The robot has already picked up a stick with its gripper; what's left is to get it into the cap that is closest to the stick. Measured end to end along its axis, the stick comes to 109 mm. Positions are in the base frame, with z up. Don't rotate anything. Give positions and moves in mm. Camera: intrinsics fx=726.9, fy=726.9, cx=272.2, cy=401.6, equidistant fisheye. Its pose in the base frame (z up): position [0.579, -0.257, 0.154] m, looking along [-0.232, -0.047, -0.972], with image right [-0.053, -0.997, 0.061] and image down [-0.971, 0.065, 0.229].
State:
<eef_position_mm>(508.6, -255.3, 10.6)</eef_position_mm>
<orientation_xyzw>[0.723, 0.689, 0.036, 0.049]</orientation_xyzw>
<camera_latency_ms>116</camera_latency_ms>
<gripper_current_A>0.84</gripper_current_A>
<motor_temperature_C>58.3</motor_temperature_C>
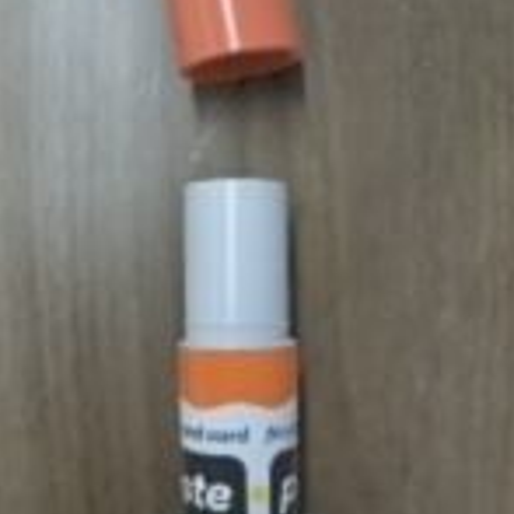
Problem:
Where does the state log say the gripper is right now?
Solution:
(508.6, -255.3, 10.6)
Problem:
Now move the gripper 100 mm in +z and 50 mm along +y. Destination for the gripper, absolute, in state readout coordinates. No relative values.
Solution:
(508.6, -205.3, 110.6)
